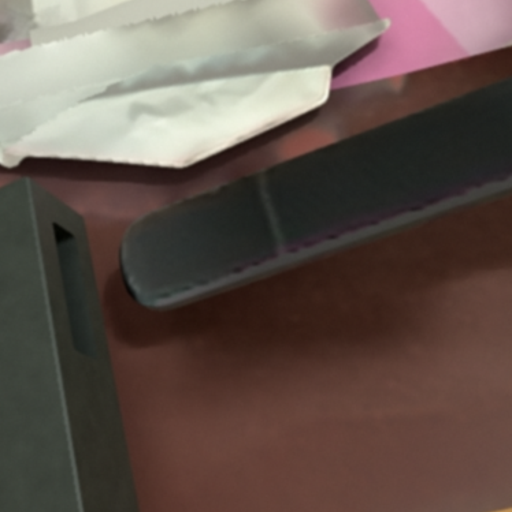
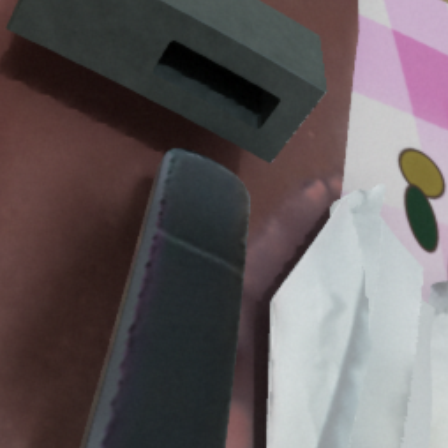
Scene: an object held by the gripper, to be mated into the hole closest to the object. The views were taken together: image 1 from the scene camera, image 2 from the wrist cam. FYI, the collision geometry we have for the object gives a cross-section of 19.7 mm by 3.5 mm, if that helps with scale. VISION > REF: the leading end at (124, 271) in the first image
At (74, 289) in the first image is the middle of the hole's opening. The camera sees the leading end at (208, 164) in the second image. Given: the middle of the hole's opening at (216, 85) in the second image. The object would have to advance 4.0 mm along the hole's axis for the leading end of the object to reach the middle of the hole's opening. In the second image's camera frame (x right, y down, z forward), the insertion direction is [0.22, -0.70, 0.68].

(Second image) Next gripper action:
Tilt the object's tail end 4 degrees further from the camera, pivoting on its leading end. Shift the object 16.6 mm nearer to the camera. Then slide it straight in.
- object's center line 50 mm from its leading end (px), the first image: (367, 185)
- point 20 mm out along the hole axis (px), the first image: (175, 251)
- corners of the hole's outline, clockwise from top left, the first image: (51, 220), (75, 236), (98, 360), (74, 349)
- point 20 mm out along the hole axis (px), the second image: (210, 139)
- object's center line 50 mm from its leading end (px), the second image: (180, 326)
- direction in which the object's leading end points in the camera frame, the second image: [0.24, -0.65, 0.72]
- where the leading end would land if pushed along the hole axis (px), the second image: (209, 154)
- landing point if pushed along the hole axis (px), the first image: (106, 278)
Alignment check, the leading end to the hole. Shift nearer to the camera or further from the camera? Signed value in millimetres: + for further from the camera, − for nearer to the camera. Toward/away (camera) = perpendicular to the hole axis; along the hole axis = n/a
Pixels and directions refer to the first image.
-16.6
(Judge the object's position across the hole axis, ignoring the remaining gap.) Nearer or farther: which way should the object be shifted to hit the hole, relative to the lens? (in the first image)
Nearer
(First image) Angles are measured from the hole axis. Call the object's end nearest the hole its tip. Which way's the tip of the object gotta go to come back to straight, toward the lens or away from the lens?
Toward
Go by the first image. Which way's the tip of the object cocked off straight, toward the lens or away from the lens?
Away
